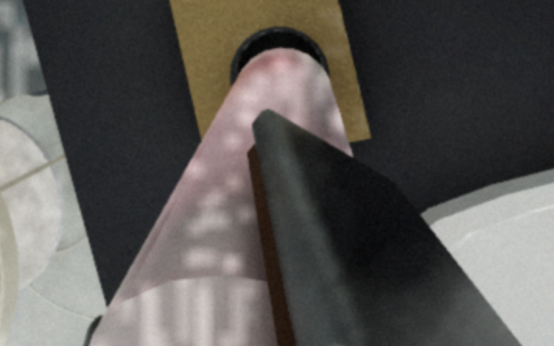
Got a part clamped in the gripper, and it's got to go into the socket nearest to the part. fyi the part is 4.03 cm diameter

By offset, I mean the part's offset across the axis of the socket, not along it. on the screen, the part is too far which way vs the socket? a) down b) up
a
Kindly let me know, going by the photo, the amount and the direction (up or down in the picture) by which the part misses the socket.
Down, 7 mm
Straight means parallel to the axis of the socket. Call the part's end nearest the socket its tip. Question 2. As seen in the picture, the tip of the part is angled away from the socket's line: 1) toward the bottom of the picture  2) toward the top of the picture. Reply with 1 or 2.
2
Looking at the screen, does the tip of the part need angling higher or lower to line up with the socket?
Lower
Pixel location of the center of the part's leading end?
(283, 95)
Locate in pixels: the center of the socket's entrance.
(278, 76)
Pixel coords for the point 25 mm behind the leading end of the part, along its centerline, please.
(280, 118)
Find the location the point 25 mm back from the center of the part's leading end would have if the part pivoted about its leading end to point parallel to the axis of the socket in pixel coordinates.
(281, 105)
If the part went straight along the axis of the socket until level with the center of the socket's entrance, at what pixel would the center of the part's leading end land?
(283, 92)
